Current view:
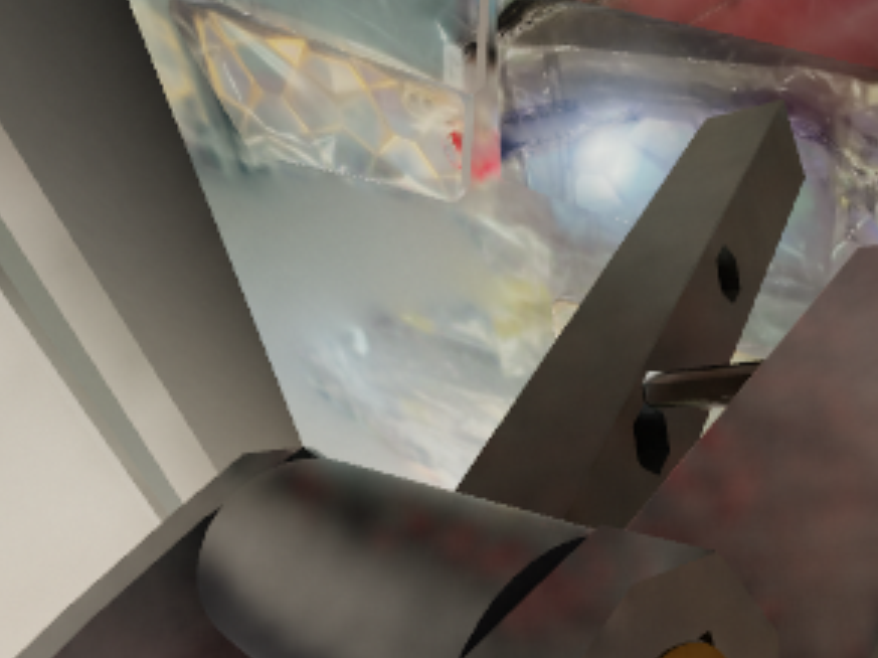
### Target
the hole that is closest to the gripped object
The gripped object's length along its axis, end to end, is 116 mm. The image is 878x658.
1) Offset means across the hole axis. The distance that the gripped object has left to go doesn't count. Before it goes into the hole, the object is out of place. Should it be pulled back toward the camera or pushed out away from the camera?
Pushed out
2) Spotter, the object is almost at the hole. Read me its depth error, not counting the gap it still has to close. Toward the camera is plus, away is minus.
+2.4 mm
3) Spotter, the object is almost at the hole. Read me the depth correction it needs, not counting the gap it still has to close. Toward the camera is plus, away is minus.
-2.4 mm
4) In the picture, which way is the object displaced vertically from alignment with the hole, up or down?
Up
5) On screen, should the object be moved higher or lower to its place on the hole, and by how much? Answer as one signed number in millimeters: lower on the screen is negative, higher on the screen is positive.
-7.1 mm
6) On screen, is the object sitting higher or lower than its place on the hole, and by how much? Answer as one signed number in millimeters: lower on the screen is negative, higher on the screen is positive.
+7.1 mm
